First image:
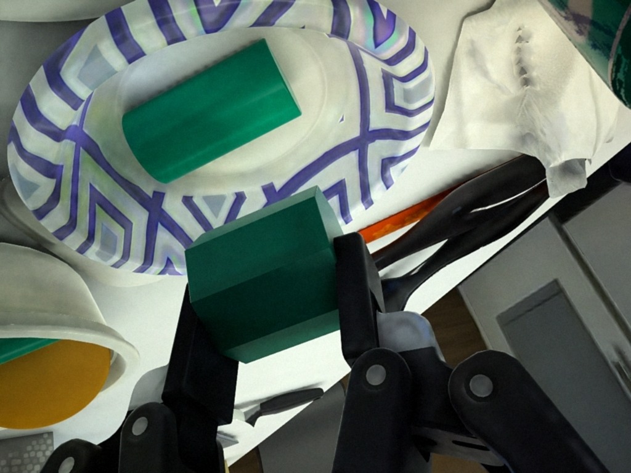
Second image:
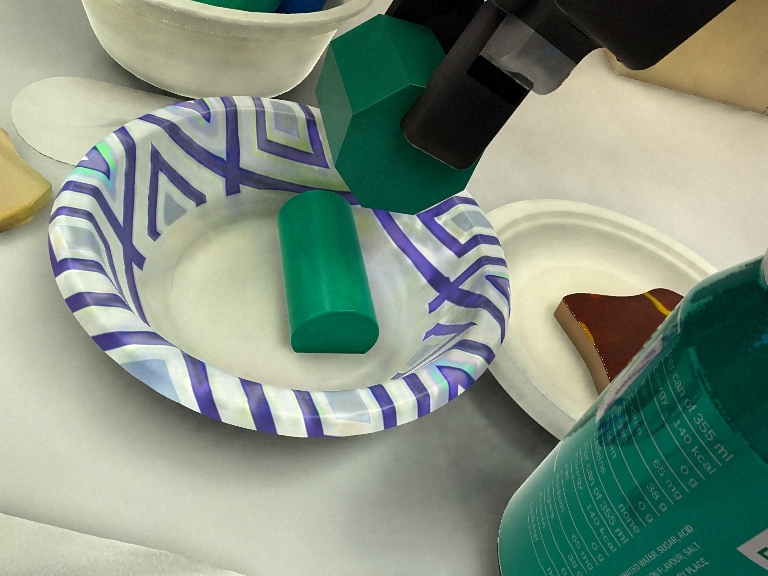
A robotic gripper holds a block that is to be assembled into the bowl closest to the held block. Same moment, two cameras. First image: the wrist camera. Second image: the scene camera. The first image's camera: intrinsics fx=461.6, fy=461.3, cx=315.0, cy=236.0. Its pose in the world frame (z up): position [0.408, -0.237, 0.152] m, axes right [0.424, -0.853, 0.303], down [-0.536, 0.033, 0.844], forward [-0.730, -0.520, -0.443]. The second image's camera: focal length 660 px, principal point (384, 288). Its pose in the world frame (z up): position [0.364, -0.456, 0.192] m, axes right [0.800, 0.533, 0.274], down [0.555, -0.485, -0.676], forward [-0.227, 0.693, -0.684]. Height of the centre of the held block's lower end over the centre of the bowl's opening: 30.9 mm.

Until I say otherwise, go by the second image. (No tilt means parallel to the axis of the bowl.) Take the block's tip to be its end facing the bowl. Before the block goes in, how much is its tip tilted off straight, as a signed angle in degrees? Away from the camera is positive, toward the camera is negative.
-3°

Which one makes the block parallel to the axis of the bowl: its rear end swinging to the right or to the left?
left

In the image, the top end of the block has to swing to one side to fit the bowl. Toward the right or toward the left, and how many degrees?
Toward the left, 3°

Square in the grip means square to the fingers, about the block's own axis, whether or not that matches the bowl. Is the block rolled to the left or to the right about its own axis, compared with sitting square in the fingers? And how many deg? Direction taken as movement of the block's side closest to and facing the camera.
2 deg left
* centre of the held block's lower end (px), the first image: (268, 221)
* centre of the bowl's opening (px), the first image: (250, 175)
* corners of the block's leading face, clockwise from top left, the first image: (197, 232), (316, 182), (334, 211), (227, 255)
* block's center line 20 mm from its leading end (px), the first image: (281, 276)
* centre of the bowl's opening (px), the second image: (304, 229)
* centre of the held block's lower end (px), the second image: (374, 170)
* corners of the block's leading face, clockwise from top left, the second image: (334, 128), (389, 139), (418, 216), (356, 207)
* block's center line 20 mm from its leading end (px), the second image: (397, 113)
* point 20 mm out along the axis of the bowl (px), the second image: (316, 182)
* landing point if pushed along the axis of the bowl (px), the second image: (350, 243)
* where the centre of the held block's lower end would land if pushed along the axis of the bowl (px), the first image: (245, 148)
